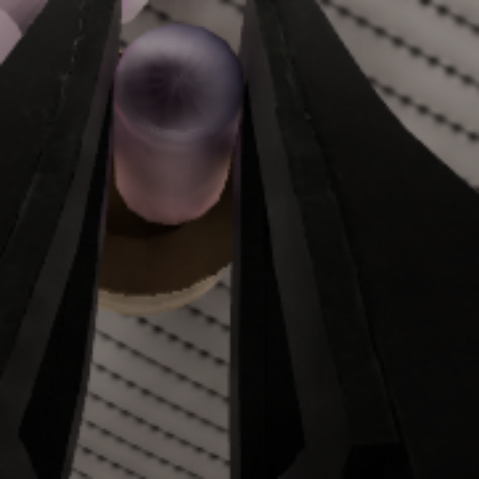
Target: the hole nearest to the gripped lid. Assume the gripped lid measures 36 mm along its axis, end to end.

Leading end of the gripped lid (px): (170,172)
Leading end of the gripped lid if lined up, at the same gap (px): (140,166)
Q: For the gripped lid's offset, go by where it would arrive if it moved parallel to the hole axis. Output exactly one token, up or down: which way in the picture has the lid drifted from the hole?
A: down
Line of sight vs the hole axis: 14.2°
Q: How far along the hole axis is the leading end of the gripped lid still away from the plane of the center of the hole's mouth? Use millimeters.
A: Hard to tell from nearly end-on: probably 0 to 10 mm. A side view would help.
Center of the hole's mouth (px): (140,167)
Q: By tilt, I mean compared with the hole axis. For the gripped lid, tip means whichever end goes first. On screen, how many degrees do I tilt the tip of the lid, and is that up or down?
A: 1.8°, up
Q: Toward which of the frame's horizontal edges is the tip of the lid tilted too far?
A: Toward the bottom edge
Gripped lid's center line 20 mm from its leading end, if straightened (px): (177,133)
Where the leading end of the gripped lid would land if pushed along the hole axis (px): (170,174)
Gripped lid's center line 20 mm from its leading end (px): (175,128)
